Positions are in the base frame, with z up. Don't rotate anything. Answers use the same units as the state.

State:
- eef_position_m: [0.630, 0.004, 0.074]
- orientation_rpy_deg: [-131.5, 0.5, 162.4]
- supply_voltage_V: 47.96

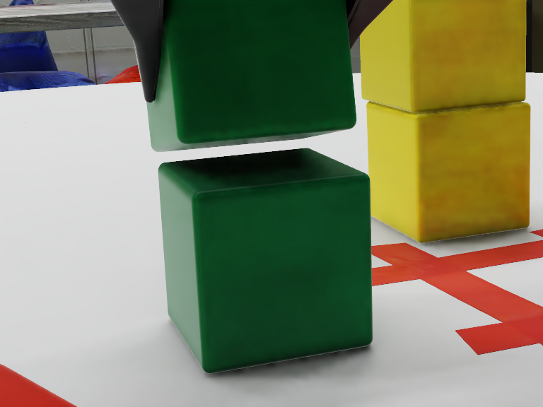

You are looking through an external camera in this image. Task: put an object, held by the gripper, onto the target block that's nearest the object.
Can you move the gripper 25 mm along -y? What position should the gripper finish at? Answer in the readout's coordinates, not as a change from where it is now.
[0.630, -0.021, 0.074]
